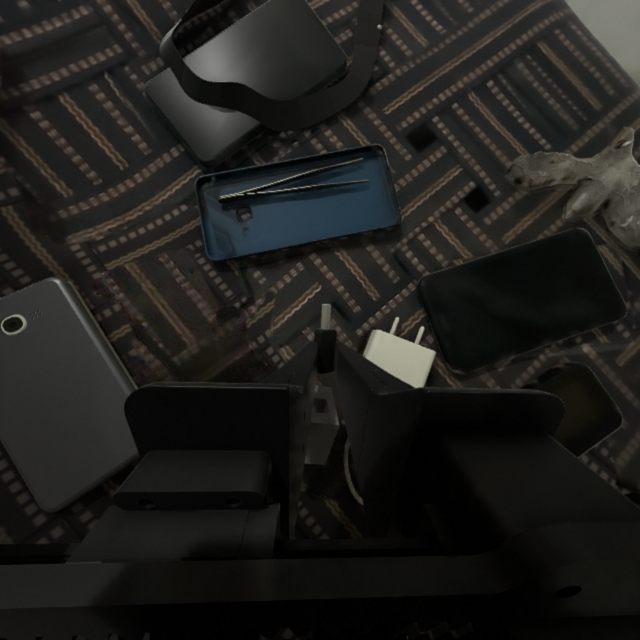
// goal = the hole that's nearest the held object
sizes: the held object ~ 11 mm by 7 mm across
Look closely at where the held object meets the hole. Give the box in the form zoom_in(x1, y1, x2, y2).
zoom_in(230, 300, 410, 480)
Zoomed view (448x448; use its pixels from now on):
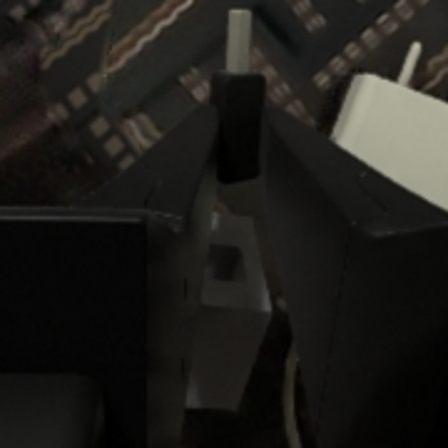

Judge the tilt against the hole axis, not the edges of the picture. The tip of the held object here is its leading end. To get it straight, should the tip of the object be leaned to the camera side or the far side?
Lean it 11° to the far side.

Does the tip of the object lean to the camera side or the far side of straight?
It leans to the camera side, by 11°.

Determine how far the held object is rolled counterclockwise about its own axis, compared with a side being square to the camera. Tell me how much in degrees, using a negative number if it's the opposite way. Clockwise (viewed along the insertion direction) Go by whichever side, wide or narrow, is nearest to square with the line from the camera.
33

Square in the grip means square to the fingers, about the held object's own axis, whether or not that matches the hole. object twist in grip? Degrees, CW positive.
-28°

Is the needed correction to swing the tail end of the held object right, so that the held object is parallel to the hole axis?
yes

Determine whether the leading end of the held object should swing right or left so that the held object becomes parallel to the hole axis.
left

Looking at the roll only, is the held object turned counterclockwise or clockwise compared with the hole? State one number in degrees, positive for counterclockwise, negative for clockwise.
23

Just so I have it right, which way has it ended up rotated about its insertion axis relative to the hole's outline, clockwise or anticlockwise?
Anticlockwise

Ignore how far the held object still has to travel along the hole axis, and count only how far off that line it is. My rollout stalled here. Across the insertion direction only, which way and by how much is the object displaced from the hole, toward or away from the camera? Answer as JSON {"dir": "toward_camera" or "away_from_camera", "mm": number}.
{"dir": "away_from_camera", "mm": 7.7}

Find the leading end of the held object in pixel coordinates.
(233, 177)

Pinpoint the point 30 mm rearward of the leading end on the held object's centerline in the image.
(240, 43)

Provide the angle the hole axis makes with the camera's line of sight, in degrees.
47°

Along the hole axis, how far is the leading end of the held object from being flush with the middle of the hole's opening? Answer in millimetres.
16.8 mm

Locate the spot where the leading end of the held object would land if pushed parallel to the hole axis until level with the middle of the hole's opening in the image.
(216, 236)

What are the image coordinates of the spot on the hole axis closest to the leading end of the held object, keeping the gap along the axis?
(231, 199)

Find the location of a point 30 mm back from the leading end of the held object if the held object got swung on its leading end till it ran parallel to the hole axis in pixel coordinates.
(269, 55)
